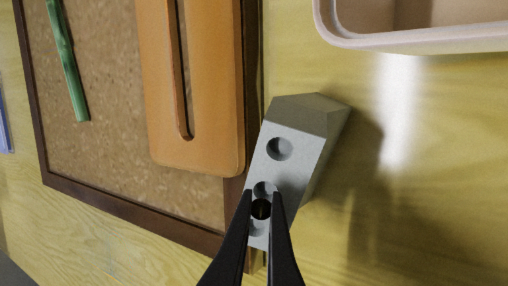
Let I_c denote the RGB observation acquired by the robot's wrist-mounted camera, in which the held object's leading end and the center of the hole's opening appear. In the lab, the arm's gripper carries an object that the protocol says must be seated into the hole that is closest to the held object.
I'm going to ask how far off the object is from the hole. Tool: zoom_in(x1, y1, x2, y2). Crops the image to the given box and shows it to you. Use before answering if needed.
zoom_in(210, 160, 310, 260)
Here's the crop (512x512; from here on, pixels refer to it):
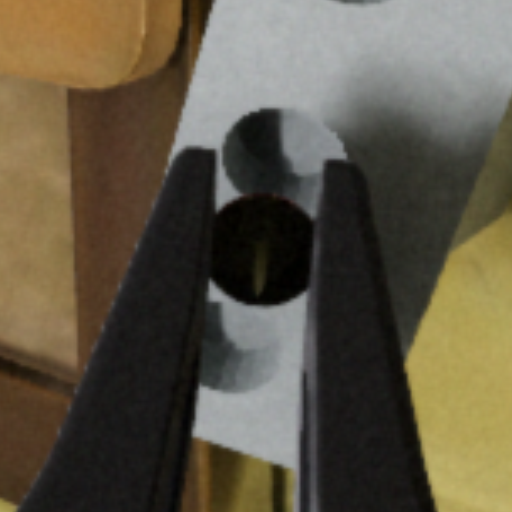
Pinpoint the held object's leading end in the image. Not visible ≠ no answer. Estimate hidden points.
(263, 239)
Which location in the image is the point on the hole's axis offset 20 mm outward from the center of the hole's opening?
(246, 298)
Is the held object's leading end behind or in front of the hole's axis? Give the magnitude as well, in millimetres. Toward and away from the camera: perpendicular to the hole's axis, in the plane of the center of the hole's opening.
0.3 mm behind
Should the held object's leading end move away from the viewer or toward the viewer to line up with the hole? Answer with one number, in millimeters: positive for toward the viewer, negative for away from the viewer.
+0.3
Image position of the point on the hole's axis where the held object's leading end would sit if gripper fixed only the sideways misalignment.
(263, 236)
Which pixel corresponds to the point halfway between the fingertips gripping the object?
(268, 182)
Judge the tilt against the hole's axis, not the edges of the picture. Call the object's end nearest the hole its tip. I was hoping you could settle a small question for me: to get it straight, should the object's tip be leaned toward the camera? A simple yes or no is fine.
Yes
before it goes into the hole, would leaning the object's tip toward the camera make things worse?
no
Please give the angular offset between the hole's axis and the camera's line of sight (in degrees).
37
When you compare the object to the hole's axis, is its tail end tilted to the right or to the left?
Right
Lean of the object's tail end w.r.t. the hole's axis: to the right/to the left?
Right
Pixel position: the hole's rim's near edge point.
(298, 110)
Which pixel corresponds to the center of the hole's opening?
(284, 161)
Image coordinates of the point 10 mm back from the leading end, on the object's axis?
(258, 290)
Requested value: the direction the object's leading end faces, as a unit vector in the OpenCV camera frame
[0.06, -0.23, 0.97]
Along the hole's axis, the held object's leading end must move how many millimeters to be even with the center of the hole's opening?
11.5 mm
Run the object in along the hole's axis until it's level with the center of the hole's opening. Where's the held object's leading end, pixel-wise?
(283, 164)
